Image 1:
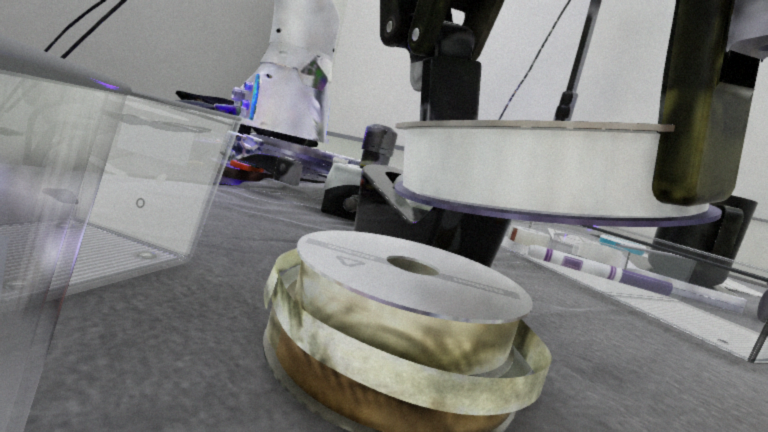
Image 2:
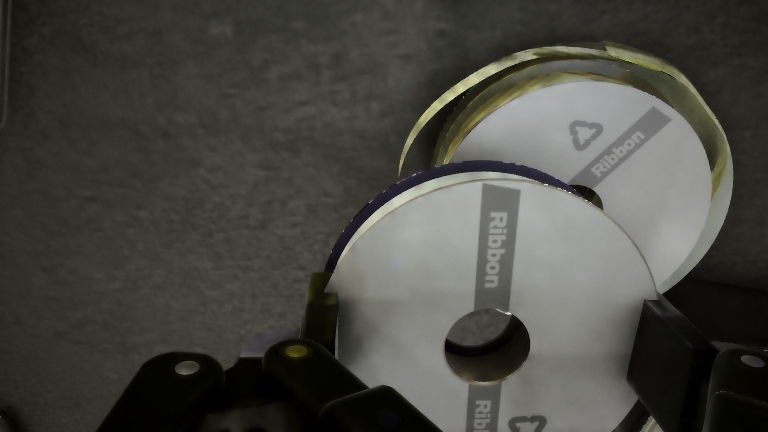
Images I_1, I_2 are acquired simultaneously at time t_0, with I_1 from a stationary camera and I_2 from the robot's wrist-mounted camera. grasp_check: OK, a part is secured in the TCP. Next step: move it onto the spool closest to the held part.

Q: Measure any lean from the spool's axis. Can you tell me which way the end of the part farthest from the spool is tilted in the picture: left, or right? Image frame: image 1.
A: Left

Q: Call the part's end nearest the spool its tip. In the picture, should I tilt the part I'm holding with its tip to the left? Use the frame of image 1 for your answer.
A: Yes

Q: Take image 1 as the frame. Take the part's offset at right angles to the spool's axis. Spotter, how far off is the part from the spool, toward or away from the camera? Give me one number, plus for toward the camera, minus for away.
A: +12.8 mm

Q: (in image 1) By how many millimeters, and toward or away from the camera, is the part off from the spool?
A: 12.8 mm toward the camera.

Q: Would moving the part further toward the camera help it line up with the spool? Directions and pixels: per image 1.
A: No

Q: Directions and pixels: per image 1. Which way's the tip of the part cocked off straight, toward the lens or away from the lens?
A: Away

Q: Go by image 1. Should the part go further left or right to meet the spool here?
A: left
